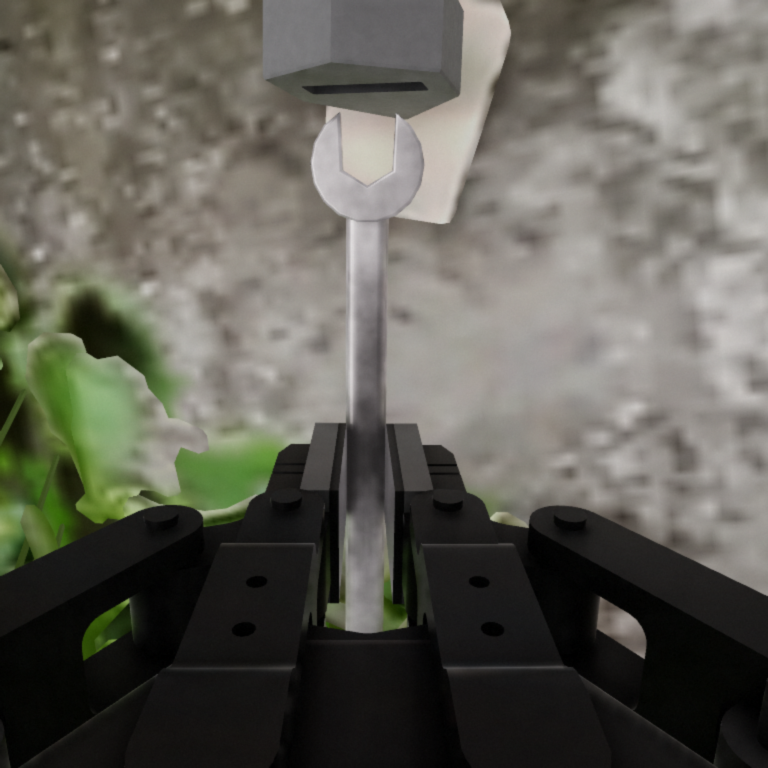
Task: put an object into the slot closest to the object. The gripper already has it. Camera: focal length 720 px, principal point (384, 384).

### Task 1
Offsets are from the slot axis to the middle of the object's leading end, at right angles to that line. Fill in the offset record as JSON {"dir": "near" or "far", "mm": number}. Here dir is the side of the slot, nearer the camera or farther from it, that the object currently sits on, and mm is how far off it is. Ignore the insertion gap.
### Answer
{"dir": "near", "mm": 13.9}
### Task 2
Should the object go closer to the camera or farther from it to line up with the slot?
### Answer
Farther
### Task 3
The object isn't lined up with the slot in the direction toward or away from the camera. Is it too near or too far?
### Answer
Too near
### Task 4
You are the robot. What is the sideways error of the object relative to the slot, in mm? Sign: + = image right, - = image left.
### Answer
+0.8 mm
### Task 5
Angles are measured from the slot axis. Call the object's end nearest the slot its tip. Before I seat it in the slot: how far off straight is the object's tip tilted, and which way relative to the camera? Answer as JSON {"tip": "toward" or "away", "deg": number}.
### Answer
{"tip": "toward", "deg": 2}
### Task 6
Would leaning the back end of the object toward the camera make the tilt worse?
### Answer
No
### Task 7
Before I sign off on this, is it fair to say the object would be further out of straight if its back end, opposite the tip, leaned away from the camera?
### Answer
Yes
